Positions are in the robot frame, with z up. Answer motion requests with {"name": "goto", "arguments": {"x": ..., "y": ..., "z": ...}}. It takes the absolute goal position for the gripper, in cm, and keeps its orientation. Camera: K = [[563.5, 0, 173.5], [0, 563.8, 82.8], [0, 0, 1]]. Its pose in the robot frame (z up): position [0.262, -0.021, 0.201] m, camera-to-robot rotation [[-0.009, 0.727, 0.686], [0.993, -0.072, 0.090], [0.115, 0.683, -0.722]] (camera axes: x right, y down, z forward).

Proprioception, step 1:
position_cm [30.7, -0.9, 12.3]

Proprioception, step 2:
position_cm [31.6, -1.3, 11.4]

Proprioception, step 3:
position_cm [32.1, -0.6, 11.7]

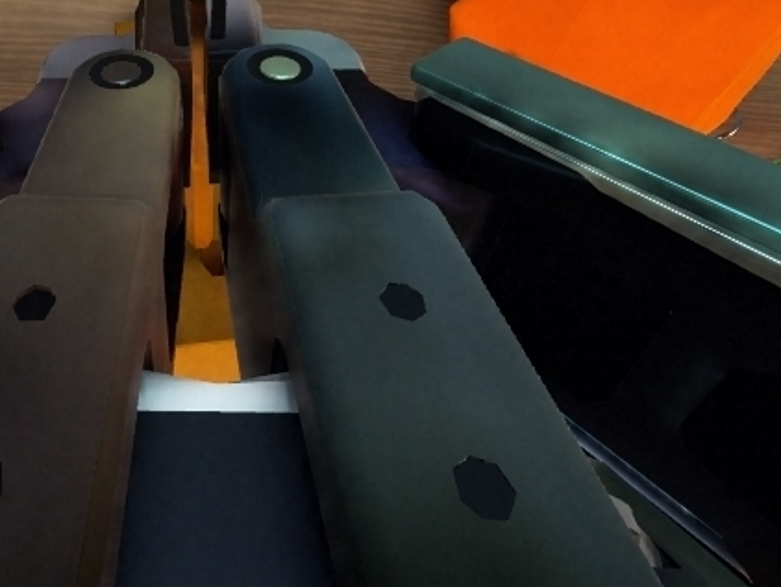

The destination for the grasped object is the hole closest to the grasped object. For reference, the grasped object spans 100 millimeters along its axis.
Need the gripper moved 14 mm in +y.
{"name": "goto", "arguments": {"x": 32.1, "y": 0.8, "z": 11.7}}

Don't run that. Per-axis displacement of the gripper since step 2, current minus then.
[0.5, 0.7, 0.3]

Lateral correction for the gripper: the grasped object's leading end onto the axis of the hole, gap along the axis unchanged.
{"name": "goto", "arguments": {"x": 32.1, "y": 0.0, "z": 11.9}}
